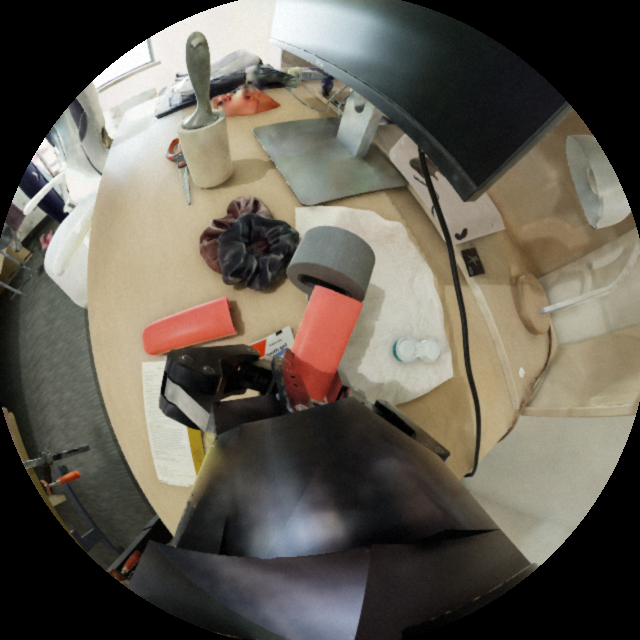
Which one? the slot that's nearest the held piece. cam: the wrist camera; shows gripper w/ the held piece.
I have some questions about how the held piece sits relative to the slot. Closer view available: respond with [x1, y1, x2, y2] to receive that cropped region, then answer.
[260, 250, 440, 430]
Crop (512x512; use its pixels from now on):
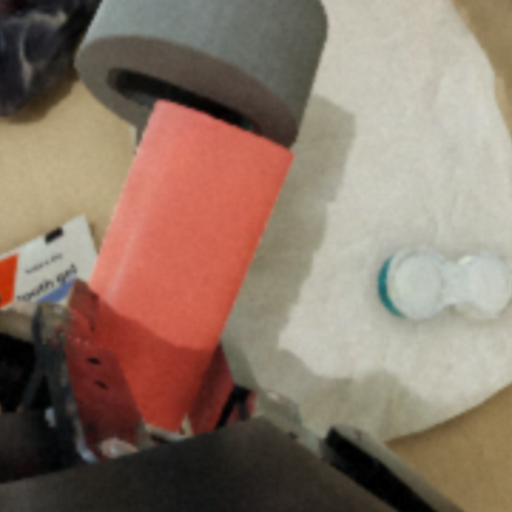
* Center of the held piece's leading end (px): (225, 130)
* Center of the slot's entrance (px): (183, 105)
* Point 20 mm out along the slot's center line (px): (159, 165)
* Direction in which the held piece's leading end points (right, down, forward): [0.37, -0.91, 0.16]
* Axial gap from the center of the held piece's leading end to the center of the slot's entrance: 5 mm
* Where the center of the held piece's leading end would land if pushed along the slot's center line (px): (230, 116)
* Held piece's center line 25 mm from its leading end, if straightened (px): (196, 210)
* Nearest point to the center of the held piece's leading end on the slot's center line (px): (177, 118)
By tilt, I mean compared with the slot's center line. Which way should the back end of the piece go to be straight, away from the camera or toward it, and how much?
Toward the camera, 6 degrees.
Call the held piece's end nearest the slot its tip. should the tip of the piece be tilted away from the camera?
yes
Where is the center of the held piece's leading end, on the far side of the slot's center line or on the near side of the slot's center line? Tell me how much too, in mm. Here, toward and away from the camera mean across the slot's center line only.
Near side, 4 mm
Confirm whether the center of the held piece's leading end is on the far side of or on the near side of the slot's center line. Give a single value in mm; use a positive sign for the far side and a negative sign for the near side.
-4
